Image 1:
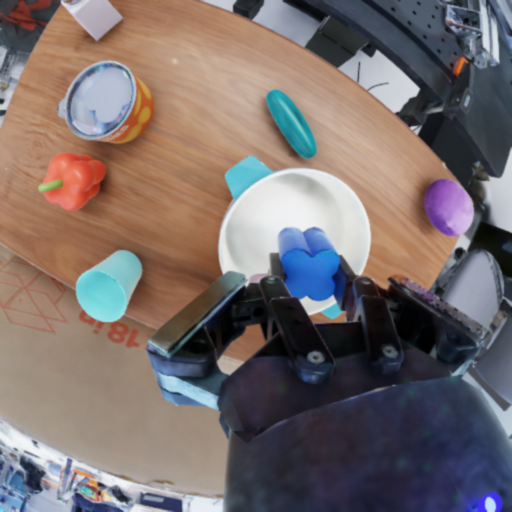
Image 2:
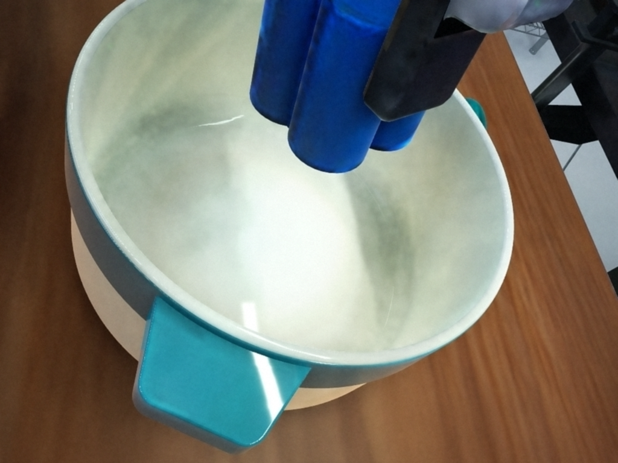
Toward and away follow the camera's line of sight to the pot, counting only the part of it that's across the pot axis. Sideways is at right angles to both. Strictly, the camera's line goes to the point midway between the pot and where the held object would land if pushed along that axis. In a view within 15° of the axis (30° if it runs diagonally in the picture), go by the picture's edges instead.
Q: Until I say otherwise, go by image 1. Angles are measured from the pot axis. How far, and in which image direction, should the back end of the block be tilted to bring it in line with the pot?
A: 8° to the right
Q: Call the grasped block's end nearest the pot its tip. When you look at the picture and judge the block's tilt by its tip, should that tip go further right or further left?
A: The tip should go further left.
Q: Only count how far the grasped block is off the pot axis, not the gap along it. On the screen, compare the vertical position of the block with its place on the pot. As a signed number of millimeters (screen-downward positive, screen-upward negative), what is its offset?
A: -3 mm
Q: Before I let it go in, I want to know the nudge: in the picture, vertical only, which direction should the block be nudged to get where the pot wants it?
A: Down
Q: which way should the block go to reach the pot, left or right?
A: right
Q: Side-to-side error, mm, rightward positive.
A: -2 mm
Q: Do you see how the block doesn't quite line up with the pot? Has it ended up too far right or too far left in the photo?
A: It's ended up too far left.
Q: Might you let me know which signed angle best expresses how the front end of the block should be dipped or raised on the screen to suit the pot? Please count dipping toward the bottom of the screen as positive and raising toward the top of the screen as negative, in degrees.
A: +5°
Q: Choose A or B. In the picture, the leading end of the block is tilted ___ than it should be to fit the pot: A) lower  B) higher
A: B
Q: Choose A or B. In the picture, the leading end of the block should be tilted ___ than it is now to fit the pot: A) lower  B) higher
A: A
